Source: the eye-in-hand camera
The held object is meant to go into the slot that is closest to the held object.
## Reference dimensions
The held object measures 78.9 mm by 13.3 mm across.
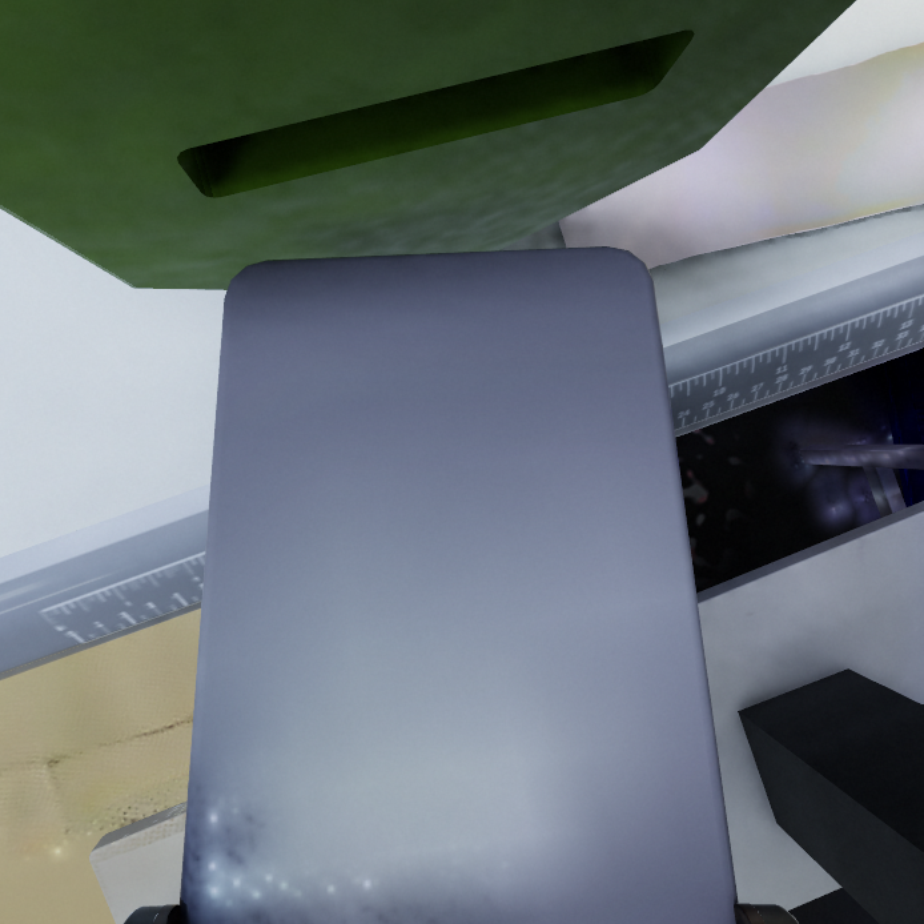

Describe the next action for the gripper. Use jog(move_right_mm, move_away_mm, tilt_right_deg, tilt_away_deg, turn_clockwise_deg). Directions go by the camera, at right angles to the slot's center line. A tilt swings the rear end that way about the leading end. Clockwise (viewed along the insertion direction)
jog(6.7, -16.7, 11, 17, 3)
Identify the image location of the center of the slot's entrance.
[436, 119]
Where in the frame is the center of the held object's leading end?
[434, 267]
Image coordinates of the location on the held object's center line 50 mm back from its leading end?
[441, 525]
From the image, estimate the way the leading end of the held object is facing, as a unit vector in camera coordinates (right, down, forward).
[-0.02, -0.97, 0.24]
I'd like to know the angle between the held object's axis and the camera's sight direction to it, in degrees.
58°
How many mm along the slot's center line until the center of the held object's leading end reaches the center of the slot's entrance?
18 mm
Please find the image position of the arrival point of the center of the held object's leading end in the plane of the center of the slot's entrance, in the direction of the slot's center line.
[411, 177]
